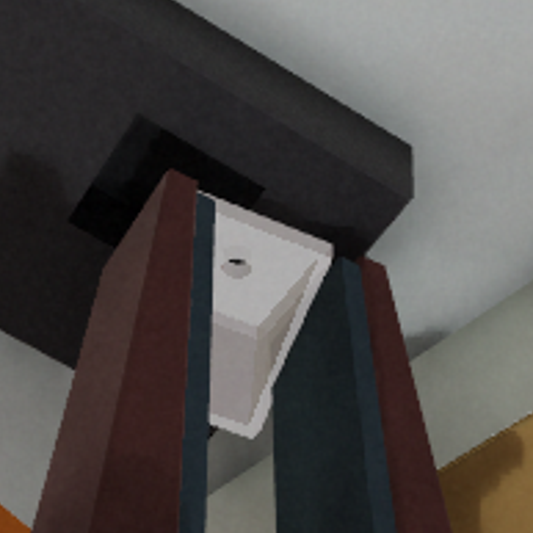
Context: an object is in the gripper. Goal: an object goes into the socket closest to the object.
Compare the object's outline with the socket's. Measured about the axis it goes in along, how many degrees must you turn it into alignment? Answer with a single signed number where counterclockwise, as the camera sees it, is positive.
-3.5 degrees
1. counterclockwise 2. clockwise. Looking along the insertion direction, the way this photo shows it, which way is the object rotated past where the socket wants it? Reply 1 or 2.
1
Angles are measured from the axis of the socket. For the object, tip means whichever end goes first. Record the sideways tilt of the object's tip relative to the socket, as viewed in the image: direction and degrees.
Left, 5.5°
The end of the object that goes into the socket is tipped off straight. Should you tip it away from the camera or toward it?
away
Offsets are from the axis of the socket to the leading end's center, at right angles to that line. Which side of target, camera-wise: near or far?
Far.
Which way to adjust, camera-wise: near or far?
Near.
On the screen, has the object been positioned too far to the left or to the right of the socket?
It has been positioned too far to the right.
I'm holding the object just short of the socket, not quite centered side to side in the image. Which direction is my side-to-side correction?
Leftward.
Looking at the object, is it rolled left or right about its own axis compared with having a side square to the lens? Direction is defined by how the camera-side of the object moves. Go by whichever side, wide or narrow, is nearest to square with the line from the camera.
Right
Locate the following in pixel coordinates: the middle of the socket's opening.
(164, 205)
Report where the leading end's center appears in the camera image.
(232, 262)
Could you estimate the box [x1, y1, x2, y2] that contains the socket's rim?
[66, 113, 265, 290]
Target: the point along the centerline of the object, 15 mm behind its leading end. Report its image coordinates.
(222, 347)
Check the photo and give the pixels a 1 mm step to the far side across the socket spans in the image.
5.6
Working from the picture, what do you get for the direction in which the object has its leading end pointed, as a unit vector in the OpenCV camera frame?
[0.07, -0.66, 0.75]
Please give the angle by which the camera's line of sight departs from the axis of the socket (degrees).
34.3°
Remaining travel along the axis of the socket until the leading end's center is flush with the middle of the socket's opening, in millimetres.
7.1 mm
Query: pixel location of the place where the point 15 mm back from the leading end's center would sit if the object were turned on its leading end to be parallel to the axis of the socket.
(217, 328)
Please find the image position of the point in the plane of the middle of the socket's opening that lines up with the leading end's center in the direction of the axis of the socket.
(238, 235)
